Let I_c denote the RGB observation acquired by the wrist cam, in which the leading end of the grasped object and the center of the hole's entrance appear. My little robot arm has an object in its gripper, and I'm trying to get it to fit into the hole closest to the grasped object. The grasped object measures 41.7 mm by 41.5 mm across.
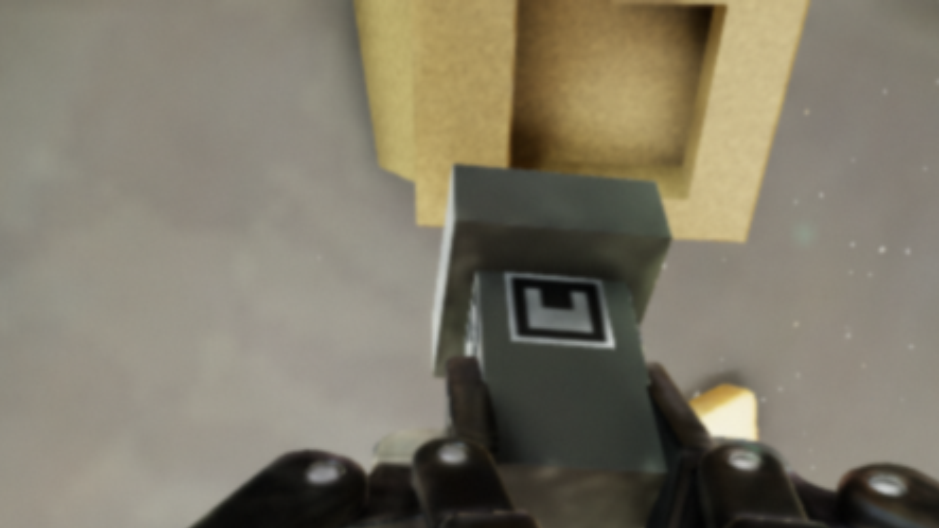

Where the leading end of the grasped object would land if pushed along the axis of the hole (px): [542, 177]

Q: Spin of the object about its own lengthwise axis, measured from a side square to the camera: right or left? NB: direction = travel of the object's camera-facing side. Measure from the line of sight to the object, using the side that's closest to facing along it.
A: Right

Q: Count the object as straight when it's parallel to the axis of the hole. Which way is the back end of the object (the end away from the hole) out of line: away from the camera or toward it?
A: Away from the camera

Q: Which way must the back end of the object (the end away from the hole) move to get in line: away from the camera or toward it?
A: Toward it

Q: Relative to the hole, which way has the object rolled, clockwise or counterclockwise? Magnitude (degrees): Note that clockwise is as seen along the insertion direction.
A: Clockwise, 7 degrees

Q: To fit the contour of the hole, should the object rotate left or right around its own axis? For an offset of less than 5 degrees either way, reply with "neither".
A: Left
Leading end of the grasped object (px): [536, 255]
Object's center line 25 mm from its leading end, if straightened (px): [531, 324]
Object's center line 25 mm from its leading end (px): [546, 334]

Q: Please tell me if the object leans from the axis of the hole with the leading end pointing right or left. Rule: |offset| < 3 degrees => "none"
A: Left

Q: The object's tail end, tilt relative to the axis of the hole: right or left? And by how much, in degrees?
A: Right, 7 degrees
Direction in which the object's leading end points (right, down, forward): [-0.01, -0.77, 0.64]

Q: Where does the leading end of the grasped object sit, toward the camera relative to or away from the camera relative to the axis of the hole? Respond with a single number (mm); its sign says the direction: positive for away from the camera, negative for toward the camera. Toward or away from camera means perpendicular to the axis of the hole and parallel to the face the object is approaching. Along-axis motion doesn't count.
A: 17.2

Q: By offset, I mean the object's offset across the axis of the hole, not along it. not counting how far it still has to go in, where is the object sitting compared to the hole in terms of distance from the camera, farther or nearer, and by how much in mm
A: farther, 17.2 mm
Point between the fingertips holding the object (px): [548, 399]
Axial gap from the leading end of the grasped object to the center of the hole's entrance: 35.5 mm

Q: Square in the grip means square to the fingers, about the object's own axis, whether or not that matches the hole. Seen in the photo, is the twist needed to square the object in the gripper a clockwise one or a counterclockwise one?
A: It's a counterclockwise twist.
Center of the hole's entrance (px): [607, 105]
